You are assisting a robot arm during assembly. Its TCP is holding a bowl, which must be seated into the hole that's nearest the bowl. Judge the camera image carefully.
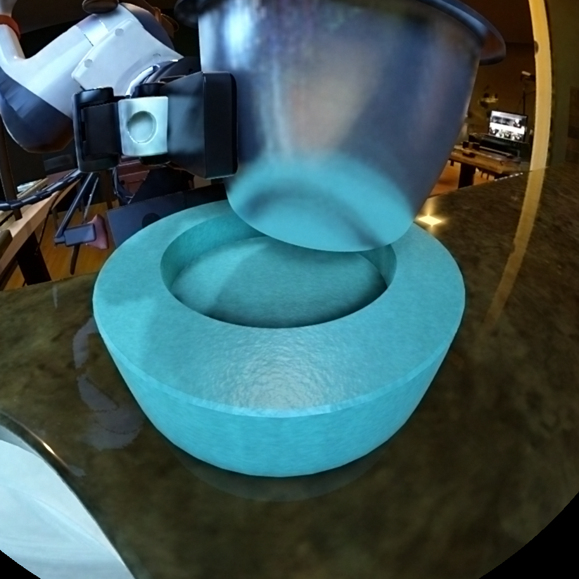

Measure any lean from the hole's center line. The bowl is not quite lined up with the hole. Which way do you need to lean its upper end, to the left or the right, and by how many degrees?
To the left, 7°
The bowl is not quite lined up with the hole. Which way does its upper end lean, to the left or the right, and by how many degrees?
To the right, 7°
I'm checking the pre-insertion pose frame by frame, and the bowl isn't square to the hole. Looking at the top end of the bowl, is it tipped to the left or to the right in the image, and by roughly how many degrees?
To the right, about 7°
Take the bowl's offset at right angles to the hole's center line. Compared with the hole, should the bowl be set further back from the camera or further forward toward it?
Further forward
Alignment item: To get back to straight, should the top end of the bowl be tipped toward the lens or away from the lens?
The top end should be tipped 6° away from the lens.
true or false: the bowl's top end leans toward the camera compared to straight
true
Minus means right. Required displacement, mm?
12.6 mm
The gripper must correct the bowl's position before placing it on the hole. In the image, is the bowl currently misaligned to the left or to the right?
To the right
